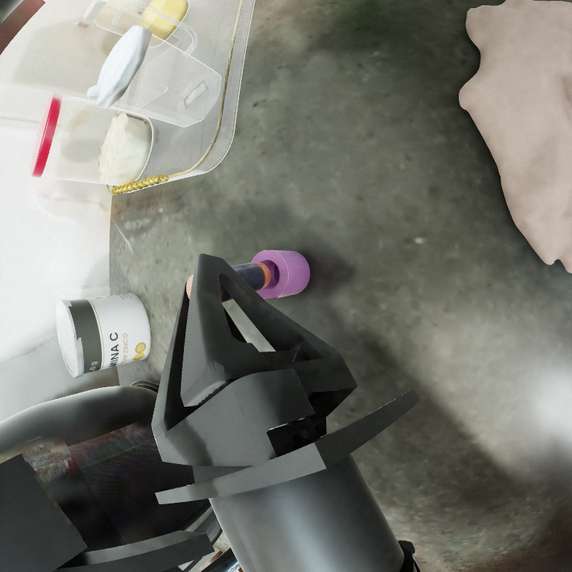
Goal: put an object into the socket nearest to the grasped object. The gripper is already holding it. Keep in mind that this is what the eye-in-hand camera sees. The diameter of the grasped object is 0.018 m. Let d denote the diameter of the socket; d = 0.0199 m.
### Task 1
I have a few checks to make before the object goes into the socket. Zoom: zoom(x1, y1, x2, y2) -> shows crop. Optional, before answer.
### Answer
zoom(190, 210, 300, 320)
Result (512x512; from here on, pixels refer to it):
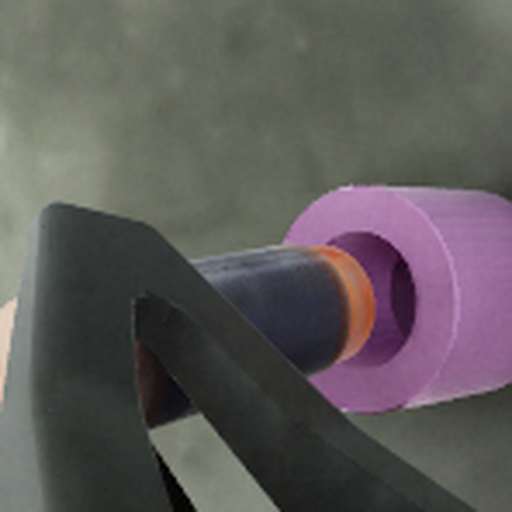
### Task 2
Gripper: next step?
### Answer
Swing the object's back end 5 degrees toward the top of the picture and 5 degrees away from the viewer, pivoting on its leading end. Then slide it straight in.
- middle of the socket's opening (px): (358,300)
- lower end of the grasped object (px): (325,303)
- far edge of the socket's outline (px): (303,305)
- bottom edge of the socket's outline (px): (364,370)
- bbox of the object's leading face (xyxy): [276, 244, 376, 362]
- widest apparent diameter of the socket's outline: 139 px
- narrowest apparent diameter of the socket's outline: 112 px
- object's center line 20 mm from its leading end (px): (242,323)
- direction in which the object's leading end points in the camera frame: [0.44, -0.16, 0.88]
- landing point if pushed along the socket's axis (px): (357,301)
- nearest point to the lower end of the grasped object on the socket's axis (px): (326,303)
